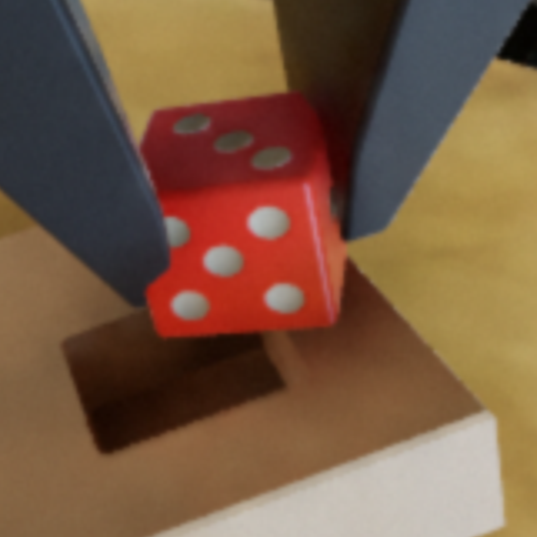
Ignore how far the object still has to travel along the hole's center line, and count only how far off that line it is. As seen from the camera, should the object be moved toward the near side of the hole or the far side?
near

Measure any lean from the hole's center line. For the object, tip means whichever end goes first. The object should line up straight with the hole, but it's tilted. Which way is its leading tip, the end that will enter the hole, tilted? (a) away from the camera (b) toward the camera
a

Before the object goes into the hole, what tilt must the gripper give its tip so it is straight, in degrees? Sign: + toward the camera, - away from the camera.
+2.3°

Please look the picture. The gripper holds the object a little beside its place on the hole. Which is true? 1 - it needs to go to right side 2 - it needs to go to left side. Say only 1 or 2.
2

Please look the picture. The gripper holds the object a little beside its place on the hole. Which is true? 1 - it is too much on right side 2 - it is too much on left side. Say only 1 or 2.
1

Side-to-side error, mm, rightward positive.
8 mm

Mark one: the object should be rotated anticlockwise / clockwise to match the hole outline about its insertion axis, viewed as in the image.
anticlockwise

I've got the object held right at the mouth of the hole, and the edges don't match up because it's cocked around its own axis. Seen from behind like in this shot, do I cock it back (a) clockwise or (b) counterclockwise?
b
